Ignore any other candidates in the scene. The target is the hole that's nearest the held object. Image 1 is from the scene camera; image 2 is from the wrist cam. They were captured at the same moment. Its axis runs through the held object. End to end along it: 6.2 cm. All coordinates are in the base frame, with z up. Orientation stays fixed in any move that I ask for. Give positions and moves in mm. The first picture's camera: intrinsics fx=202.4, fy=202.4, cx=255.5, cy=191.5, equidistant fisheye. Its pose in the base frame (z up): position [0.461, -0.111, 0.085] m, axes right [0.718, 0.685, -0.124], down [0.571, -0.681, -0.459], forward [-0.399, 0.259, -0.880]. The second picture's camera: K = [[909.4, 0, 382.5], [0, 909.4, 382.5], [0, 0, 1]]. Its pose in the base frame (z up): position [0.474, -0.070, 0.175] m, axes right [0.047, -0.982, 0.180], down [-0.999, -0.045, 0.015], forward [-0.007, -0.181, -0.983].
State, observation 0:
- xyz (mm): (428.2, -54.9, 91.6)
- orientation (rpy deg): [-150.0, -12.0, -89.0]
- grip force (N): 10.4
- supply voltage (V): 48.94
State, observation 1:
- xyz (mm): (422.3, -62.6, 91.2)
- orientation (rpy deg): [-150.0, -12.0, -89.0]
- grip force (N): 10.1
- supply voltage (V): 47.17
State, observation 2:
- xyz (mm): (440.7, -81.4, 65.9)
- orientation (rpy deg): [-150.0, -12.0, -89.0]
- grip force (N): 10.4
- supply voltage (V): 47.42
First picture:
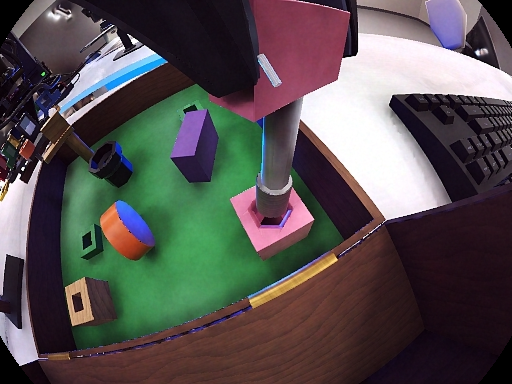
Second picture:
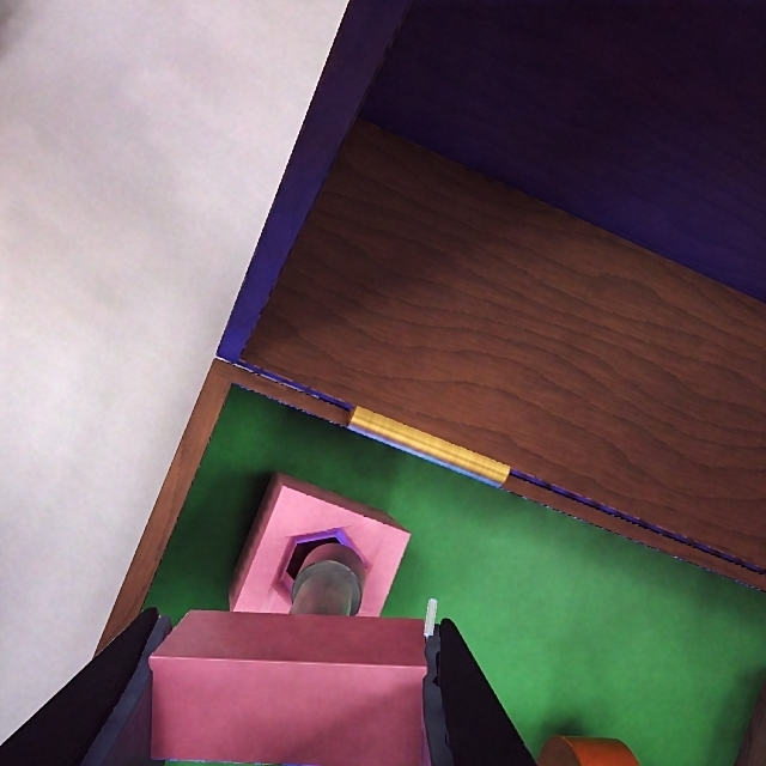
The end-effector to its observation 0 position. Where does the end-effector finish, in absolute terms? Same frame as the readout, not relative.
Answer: (428.2, -54.9, 91.6)

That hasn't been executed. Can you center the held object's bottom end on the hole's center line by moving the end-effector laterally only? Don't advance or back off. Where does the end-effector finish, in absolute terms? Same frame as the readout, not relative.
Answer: (438.6, -80.5, 65.9)

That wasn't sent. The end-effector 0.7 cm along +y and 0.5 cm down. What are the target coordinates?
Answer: (440.7, -74.4, 60.9)
